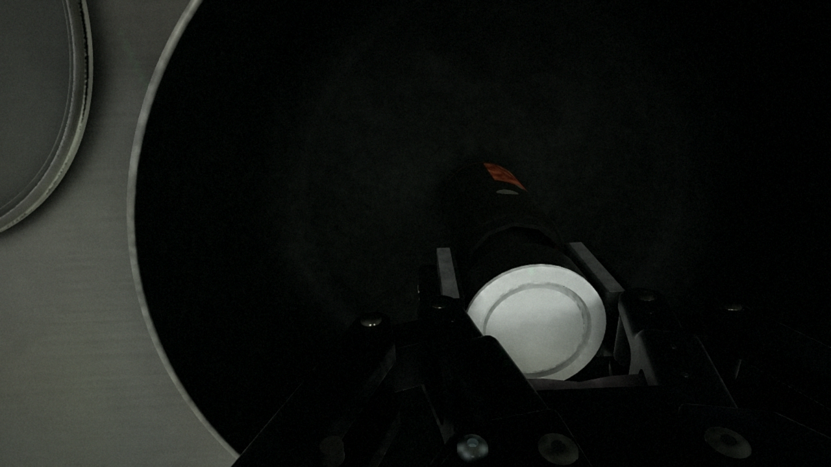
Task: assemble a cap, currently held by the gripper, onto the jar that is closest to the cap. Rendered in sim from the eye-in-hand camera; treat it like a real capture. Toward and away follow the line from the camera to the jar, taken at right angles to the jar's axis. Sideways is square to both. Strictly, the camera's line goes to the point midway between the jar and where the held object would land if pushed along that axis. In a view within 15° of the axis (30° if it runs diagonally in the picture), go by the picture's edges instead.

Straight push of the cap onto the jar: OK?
Not yet. Move the cap 3.0 mm right and 3.2 mm to the near side. Then slide it straight on.

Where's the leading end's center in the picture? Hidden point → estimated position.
(520, 302)

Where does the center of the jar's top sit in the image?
(515, 270)

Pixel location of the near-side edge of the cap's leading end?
(495, 249)

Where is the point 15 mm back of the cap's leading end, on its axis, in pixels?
(532, 328)

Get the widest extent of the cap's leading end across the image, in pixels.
130 px

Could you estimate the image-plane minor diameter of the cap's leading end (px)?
110 px

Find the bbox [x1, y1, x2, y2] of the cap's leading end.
[456, 243, 585, 355]

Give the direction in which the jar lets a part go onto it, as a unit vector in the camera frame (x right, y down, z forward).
[-0.01, -0.37, 0.93]

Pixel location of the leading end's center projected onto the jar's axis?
(525, 290)

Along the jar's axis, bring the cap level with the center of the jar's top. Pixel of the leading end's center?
(510, 280)
